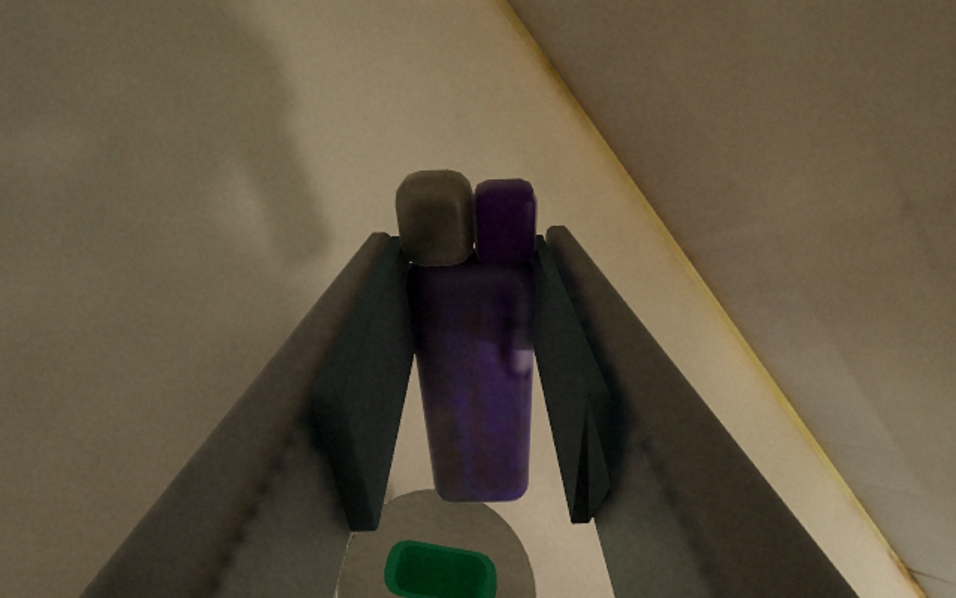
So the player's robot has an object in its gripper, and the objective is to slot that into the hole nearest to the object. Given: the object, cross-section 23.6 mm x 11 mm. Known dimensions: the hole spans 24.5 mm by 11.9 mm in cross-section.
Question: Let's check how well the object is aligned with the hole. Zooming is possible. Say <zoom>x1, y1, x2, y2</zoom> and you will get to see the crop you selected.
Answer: <zoom>250, 108, 740, 598</zoom>
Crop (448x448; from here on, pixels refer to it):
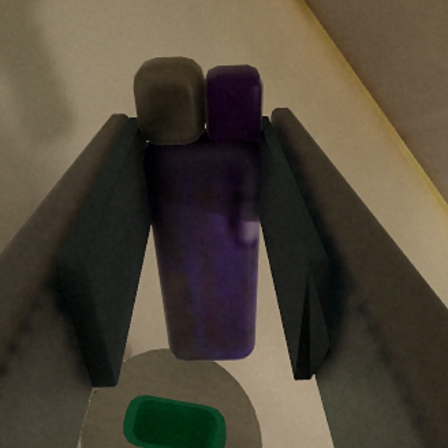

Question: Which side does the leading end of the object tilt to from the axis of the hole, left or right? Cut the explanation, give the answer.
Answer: right

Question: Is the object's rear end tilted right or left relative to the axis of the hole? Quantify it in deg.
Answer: 12.8° left

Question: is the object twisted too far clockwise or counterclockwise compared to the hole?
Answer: counterclockwise

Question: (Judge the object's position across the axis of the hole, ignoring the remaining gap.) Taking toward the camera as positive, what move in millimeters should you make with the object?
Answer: 9 mm

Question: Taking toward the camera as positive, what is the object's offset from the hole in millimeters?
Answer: -9 mm

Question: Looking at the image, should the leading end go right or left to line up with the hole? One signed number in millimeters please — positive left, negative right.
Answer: 3

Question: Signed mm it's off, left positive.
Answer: -3 mm

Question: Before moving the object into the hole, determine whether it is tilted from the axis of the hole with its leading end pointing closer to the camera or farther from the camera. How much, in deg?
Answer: 8.2° farther

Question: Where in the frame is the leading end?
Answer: (212, 348)

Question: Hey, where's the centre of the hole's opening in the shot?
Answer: (175, 424)

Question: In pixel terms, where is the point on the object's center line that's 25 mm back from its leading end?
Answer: (209, 285)

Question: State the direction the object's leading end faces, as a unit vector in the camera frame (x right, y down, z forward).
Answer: [0.04, 0.86, 0.51]

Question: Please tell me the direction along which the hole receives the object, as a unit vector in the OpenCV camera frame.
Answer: [-0.22, 0.88, 0.42]

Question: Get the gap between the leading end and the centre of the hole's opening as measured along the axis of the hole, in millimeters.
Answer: 23

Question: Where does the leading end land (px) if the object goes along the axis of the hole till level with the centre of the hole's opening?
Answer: (195, 400)

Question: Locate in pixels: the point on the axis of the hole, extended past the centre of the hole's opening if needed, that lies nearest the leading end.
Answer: (191, 372)

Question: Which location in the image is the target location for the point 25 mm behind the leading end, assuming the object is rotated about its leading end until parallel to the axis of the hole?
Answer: (234, 281)
